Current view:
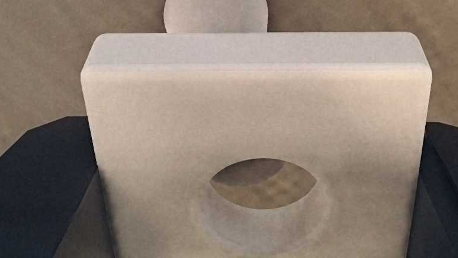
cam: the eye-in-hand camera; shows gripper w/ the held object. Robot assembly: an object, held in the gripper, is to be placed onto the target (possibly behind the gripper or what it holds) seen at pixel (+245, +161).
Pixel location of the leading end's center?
(260,162)
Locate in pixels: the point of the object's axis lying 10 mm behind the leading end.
(260,208)
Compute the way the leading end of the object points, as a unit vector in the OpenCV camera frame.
[-0.01, -0.54, 0.84]
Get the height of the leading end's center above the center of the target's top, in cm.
0.6 cm
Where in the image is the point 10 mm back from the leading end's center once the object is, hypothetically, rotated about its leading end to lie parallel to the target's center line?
(270,204)
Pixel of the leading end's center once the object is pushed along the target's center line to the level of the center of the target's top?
(255,142)
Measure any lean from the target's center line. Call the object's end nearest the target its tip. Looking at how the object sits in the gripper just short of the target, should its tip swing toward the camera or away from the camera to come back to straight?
Its tip should swing 3° away from the camera.
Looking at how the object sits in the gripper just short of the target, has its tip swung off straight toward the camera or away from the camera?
Its tip has swung 3° toward the camera.
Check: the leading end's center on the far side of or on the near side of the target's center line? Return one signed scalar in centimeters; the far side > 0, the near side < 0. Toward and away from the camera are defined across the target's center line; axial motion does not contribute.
-0.3
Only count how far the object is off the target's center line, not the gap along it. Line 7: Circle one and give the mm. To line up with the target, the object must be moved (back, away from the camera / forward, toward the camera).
Back, away from the camera, 3 mm
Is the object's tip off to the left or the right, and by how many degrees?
The right, 8°
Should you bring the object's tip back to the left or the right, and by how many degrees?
The left, 8°
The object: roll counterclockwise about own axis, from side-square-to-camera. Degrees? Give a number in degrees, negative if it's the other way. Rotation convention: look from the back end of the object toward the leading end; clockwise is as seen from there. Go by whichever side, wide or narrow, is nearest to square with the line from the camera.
+1
